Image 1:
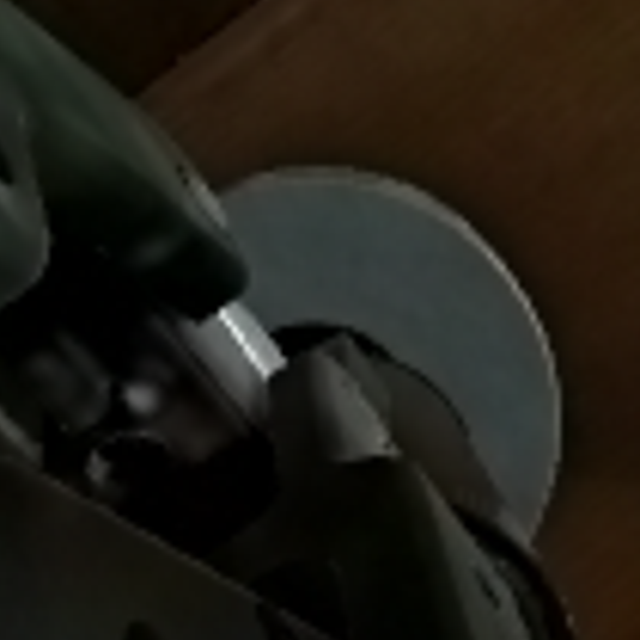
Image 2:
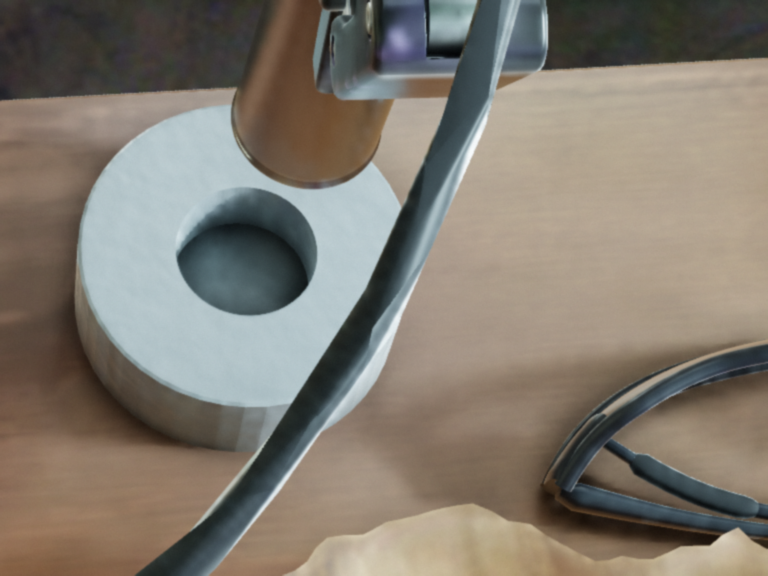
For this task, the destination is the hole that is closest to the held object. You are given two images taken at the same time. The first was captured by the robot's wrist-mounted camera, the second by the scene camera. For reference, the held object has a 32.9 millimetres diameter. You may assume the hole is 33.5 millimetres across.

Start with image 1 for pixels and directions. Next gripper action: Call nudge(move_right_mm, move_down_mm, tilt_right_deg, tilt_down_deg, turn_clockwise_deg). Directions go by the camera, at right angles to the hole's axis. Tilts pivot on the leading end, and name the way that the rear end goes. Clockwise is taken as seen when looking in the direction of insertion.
nudge(-5.3, 5.9, -3, 2, 0)
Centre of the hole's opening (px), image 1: (314, 426)
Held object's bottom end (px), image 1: (345, 480)
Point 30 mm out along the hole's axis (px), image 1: (309, 471)
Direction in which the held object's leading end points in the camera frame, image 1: [-0.05, -0.08, 1.00]
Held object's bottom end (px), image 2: (305, 122)
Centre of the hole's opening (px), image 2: (246, 250)
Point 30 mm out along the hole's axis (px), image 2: (258, 193)
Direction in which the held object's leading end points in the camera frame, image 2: [-0.19, 0.42, 0.89]
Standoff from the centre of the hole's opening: 59.9 mm
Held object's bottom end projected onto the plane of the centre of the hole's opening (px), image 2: (278, 242)
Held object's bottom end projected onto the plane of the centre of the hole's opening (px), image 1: (347, 390)
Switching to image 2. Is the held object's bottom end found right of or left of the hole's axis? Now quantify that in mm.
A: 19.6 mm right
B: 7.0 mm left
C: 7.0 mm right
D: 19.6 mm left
C
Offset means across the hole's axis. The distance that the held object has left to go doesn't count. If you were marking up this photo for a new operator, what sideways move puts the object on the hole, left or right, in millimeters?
Left, 7.0 mm
